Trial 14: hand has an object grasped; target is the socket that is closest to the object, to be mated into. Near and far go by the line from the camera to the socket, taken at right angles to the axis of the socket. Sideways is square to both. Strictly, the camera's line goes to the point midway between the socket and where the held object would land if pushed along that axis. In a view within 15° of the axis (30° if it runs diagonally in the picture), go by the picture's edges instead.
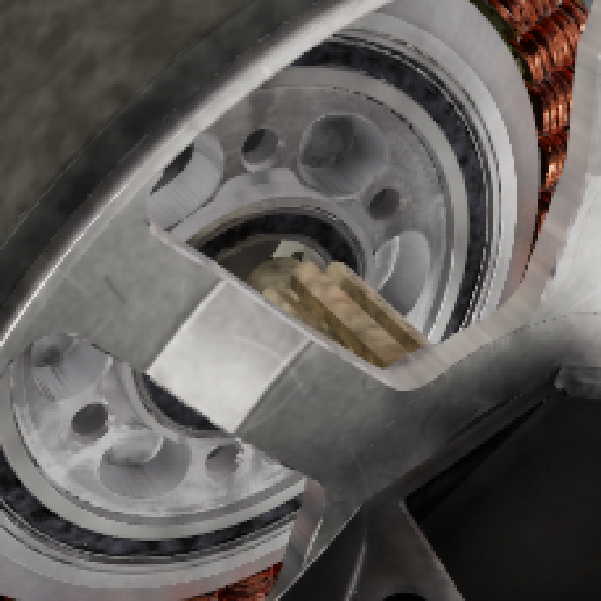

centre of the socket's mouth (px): (254, 324)
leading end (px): (271, 290)
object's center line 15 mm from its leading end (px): (382, 400)
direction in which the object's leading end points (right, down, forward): [-0.49, -0.44, 0.75]
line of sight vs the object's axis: 46.2°
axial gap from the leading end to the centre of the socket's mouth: 2.0 mm
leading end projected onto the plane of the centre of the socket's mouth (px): (258, 277)
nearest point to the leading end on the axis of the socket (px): (267, 338)
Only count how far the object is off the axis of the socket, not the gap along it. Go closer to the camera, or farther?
Farther.
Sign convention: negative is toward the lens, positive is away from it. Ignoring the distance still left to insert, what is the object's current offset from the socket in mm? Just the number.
-3.4
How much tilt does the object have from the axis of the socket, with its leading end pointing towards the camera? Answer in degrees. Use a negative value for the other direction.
+0.8
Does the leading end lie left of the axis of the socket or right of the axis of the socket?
right
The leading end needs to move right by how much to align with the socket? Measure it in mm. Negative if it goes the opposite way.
-2.8
